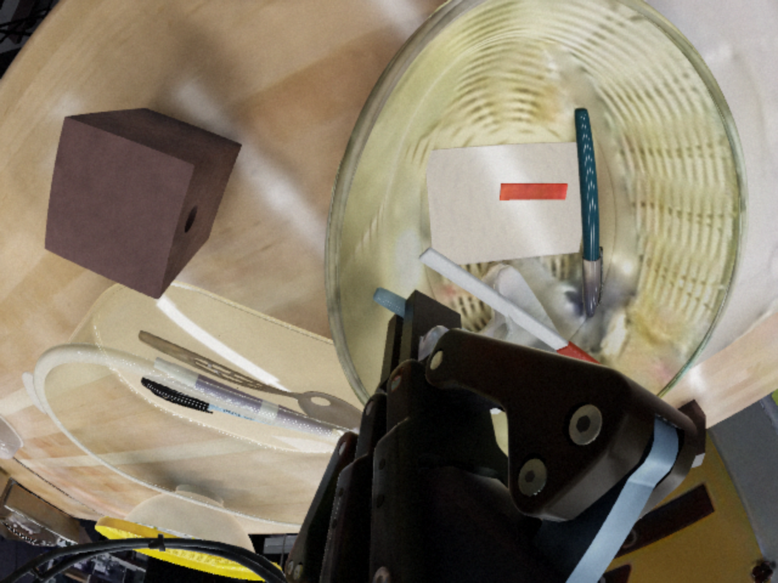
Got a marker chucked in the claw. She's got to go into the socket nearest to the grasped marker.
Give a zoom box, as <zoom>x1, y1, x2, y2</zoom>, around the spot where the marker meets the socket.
<zoom>90, 70, 460, 440</zoom>
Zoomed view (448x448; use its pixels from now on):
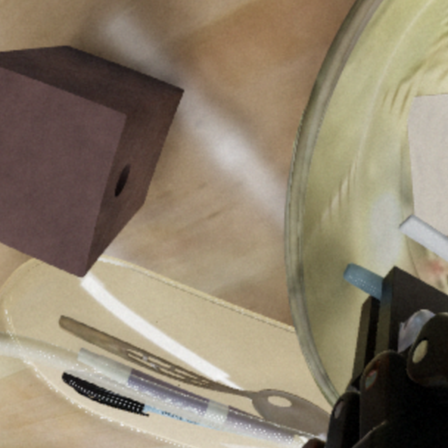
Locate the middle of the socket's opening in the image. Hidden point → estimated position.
(122, 179)
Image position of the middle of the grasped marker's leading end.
(345, 269)
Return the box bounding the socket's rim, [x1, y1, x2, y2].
[114, 162, 130, 197]
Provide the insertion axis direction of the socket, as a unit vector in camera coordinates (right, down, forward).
[-0.88, -0.36, -0.31]
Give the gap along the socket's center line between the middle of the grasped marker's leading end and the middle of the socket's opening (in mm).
71.4
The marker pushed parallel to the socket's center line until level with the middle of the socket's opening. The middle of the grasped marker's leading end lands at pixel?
(124, 180)
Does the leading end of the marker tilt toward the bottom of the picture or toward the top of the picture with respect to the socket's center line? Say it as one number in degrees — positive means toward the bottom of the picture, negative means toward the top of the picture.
-7
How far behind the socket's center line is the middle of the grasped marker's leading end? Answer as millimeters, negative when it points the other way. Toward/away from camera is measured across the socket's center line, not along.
3.0
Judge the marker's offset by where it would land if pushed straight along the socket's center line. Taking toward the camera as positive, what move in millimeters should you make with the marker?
3.0 mm
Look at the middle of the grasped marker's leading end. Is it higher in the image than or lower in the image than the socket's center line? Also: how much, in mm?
0.0 mm
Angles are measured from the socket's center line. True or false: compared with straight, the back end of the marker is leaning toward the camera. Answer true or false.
true
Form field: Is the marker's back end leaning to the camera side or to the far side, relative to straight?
The back end leans 6° to the camera side.
